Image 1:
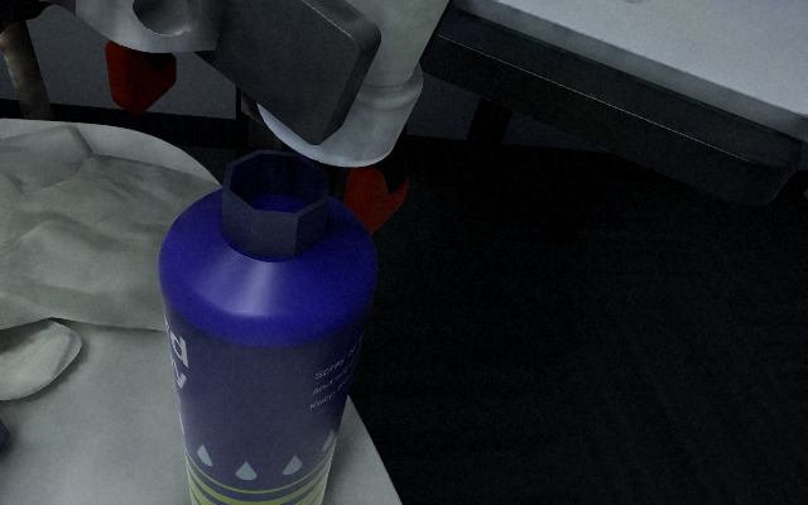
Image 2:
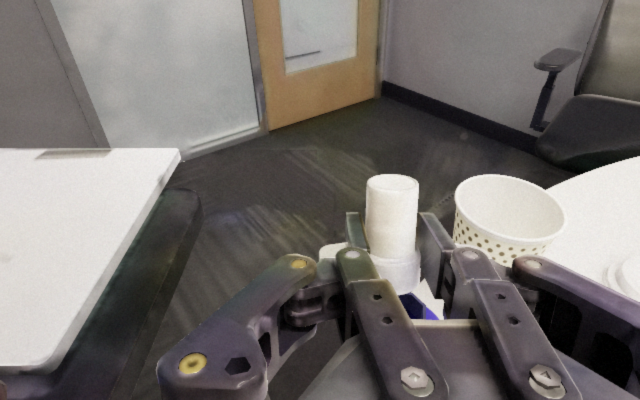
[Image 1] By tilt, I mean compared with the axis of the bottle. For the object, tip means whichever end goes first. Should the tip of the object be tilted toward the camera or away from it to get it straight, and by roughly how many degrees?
Toward the camera, 7°
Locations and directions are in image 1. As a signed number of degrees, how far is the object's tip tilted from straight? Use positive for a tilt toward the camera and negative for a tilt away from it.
-7°
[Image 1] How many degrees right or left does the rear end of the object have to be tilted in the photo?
12° left.
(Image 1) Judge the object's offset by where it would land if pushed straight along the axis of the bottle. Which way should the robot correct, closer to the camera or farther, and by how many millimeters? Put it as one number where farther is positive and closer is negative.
-3.2 mm
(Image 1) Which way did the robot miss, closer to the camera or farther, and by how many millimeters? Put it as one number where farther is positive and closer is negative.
+3.2 mm
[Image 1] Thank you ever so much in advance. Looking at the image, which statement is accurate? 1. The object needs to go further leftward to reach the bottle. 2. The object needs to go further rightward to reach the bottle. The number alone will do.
1
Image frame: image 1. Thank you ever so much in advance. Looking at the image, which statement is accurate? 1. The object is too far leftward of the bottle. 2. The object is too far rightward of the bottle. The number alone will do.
2
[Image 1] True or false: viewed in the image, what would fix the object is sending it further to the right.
False
